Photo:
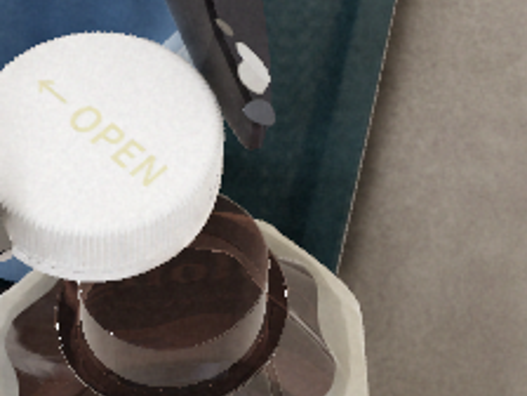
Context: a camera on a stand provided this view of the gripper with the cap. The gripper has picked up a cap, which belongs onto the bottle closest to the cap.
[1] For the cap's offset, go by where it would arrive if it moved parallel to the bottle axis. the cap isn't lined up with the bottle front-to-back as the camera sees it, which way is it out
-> back, away from the camera
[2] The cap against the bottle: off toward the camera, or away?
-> away
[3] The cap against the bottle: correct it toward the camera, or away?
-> toward the camera
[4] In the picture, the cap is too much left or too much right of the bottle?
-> Too much left
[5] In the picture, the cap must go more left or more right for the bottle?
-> More right
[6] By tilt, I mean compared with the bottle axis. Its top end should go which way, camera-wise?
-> Away from the camera.
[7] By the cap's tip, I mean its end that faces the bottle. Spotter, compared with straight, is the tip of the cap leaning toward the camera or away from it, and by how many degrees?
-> Away from the camera, 4°
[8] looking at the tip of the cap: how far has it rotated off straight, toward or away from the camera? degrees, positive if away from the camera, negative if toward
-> +4°
